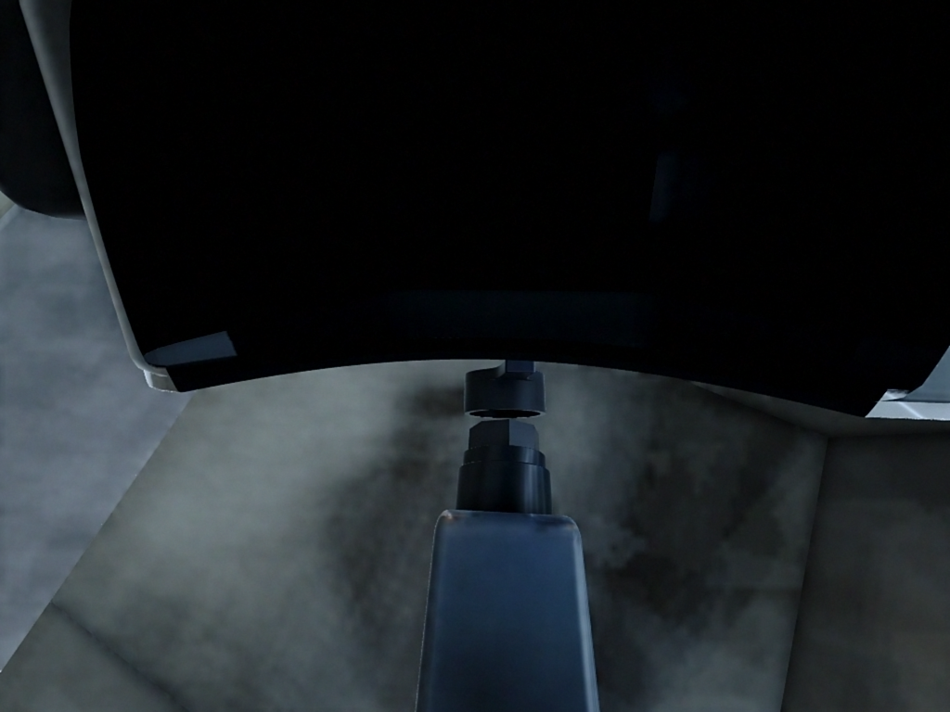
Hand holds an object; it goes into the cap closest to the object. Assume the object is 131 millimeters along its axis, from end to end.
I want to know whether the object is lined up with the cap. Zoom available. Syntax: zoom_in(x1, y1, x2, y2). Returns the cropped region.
zoom_in(240, 252, 700, 712)
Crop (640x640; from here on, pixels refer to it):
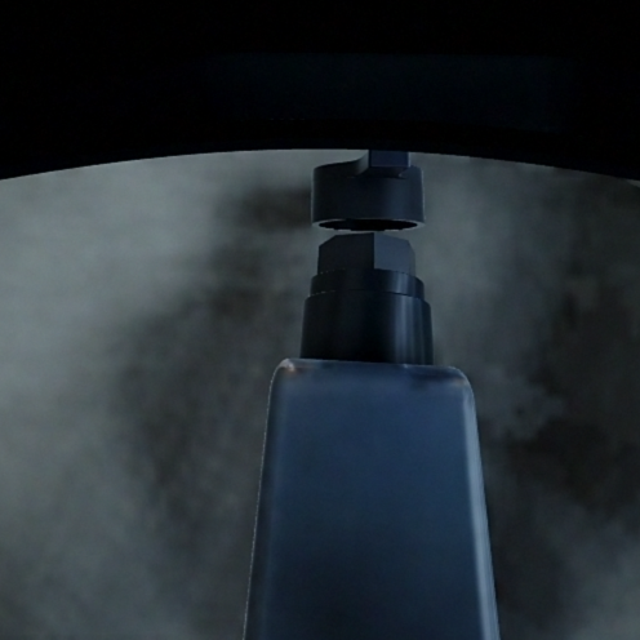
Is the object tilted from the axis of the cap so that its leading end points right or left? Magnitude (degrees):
1° right
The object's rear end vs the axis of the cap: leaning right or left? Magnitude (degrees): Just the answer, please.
1° left
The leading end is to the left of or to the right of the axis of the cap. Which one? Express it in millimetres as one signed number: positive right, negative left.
0
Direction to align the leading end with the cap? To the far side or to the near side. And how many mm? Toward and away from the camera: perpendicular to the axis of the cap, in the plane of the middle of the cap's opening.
Unclear from this view: probably between 7 mm to the near side and 6 mm to the far side. A closer look or another angle would help.
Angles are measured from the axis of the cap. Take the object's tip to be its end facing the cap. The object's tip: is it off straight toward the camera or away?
Away, by 15°.
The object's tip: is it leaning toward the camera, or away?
away
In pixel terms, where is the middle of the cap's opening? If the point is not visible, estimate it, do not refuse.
(367, 225)
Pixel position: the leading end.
(367, 249)
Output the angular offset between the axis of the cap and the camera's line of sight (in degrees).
84
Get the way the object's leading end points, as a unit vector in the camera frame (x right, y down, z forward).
[0.05, -0.85, 0.53]
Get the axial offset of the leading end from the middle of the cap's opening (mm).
6
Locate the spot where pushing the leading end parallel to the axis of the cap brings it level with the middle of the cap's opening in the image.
(366, 224)
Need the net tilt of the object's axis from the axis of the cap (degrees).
15
